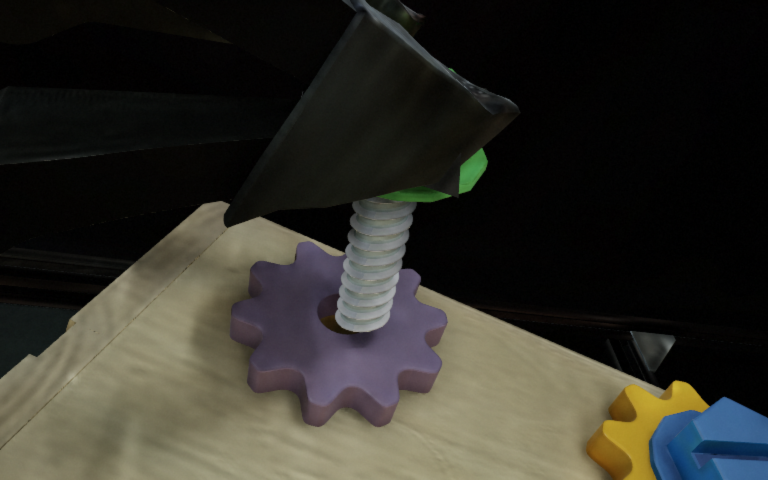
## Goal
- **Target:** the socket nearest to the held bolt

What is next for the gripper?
Tilt the held bolt's back end 3° right, pivoting on its bottom. Shift the held bolt 3.7 mm left and 5.4 mm farther from the camera. Then guide it straight in.
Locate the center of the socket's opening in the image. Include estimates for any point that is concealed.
x=344, y=313
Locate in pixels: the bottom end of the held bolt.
x=358, y=320
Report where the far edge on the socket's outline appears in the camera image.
x=349, y=294
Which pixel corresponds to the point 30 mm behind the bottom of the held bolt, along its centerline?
x=378, y=219
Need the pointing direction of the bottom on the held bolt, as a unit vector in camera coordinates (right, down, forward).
[-0.16, 0.77, 0.62]
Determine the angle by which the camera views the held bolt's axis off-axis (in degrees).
43°
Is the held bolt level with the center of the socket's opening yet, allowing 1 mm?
no
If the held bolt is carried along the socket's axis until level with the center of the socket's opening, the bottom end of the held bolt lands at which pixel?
x=354, y=333
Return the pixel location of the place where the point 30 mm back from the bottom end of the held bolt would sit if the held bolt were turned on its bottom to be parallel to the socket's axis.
x=386, y=223
